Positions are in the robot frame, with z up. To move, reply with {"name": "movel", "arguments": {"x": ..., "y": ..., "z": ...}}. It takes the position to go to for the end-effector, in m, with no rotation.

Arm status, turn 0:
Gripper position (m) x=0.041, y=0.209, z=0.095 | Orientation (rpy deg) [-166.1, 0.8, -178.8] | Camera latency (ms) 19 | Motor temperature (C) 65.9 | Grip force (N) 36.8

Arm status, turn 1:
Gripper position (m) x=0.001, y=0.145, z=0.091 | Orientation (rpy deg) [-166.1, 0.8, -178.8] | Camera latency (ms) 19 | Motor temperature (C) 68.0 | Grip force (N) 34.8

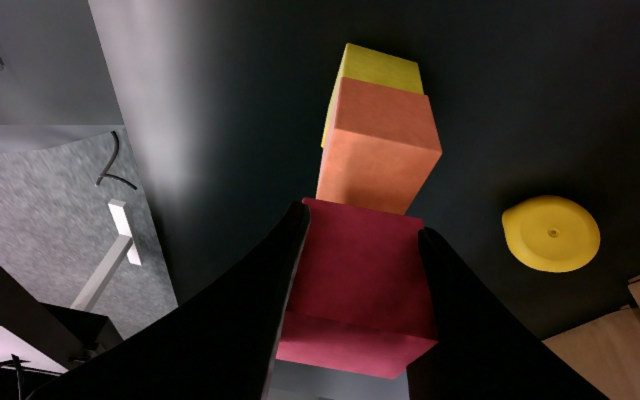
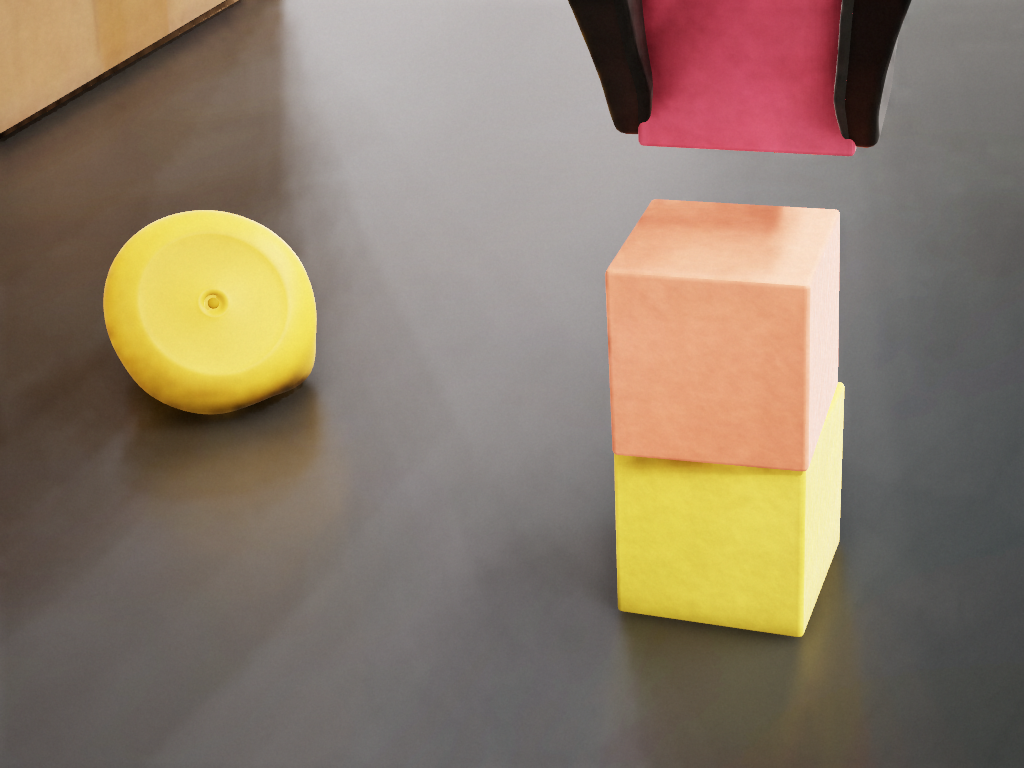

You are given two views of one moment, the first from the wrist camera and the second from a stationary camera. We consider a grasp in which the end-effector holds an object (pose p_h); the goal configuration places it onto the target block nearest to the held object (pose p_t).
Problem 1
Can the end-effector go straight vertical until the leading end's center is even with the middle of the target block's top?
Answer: {"name": "movel", "arguments": {"x": 0.001, "y": 0.145, "z": 0.073}}

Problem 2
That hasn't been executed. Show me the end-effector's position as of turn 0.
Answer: x=0.041, y=0.209, z=0.095

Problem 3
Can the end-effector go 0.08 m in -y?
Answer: {"name": "movel", "arguments": {"x": 0.001, "y": 0.065, "z": 0.091}}
